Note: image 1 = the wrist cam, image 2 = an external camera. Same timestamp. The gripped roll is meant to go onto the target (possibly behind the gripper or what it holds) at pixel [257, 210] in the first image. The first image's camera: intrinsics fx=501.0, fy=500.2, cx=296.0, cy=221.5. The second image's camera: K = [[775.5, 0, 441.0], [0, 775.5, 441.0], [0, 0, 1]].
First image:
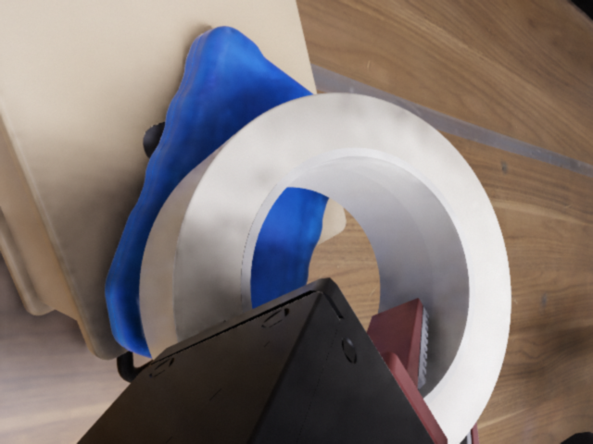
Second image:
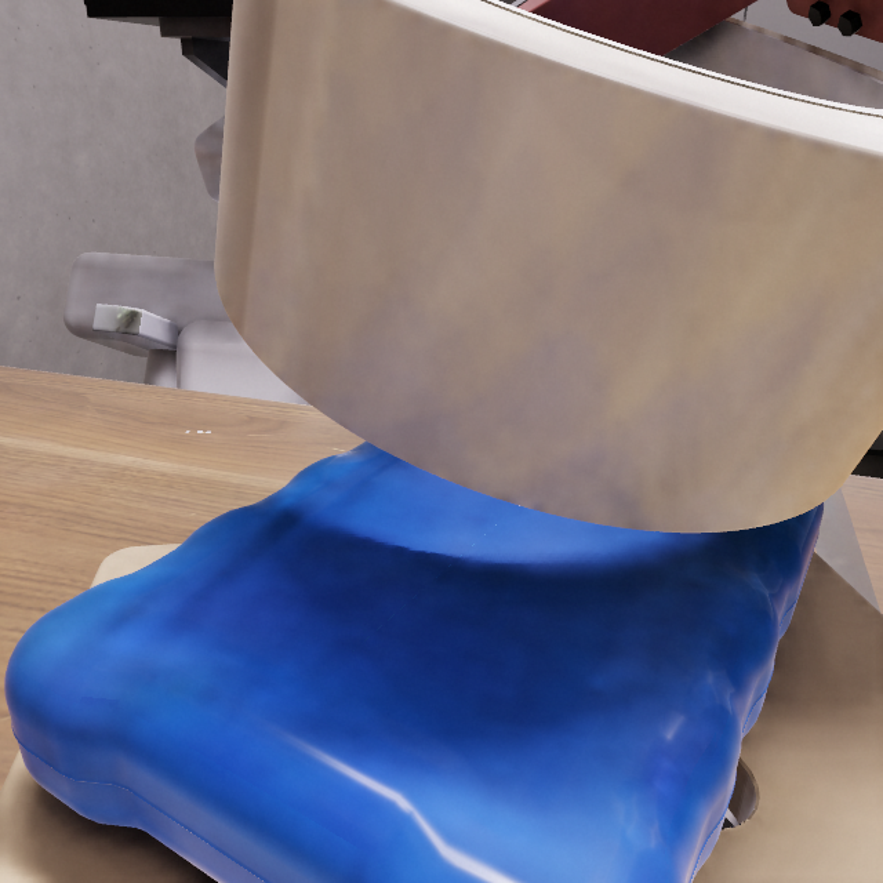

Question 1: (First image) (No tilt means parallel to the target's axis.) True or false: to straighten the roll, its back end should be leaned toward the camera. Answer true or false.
false
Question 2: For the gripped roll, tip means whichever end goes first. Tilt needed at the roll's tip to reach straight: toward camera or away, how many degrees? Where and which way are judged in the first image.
Toward, 16°
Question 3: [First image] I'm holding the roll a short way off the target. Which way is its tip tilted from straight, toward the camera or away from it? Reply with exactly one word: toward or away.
away
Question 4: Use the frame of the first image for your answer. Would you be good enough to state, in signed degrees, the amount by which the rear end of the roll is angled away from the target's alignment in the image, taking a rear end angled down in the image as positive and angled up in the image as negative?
-7°
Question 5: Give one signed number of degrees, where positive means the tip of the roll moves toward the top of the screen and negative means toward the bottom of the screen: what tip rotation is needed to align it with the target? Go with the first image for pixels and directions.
7
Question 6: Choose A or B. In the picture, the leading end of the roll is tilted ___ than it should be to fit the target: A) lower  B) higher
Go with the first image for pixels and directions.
A
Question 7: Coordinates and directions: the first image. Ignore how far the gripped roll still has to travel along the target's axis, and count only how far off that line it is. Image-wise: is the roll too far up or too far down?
Too far down
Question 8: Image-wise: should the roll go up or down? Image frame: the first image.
Up
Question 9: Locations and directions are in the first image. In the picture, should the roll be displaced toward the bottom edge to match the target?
No
